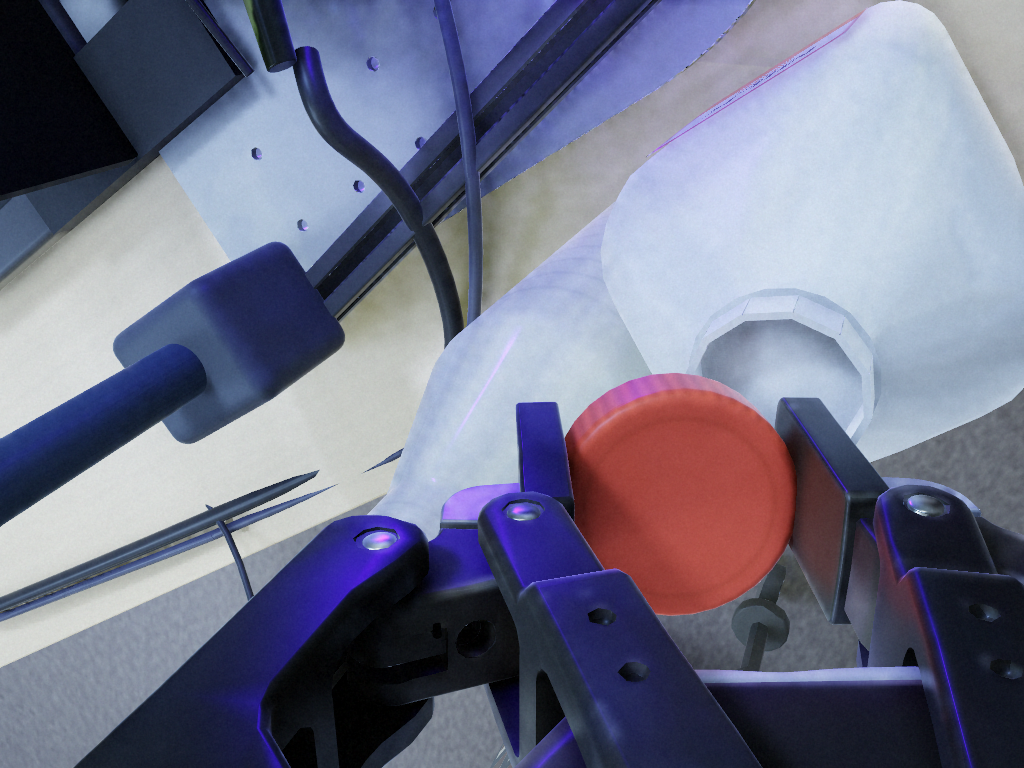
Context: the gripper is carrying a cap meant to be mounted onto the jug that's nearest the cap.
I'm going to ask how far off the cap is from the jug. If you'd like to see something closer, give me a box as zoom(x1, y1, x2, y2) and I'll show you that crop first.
zoom(390, 140, 970, 720)
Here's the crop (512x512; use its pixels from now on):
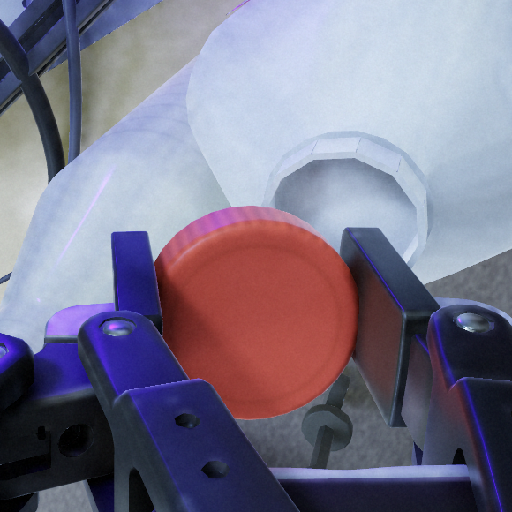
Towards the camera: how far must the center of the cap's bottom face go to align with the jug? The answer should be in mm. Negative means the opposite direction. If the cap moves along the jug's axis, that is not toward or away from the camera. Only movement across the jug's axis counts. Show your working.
Leading end at (243, 300), jug at (339, 227)
Gap along the axis ≈ 21.4 mm
Pushed straight on, it lands at (265, 253)
Its miss has a component of 50.8 px further from the camera
Scale that way ≈ 4.15 px/mm
Offset = 50.8 / 4.15 = 12.2 mm
Answer: 12.2
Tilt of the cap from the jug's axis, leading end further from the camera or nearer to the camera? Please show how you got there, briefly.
Leading end at (243, 300)
10 mm back along its center line: (252, 320)
If it were straight, that would be at (231, 326)
The difference has a component of 11.2 px nearer to the camera
At about 4.44 px/mm, that's 11.2 / 4.44 = 2.5 mm
Its back end leans asin(2.5 / 10) = 14° that way, so its leading end points further from the camera
Answer: Further
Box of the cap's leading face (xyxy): [144, 204, 343, 390]
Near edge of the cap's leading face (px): (271, 205)
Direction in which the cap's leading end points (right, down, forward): [-0.01, -0.27, 0.96]
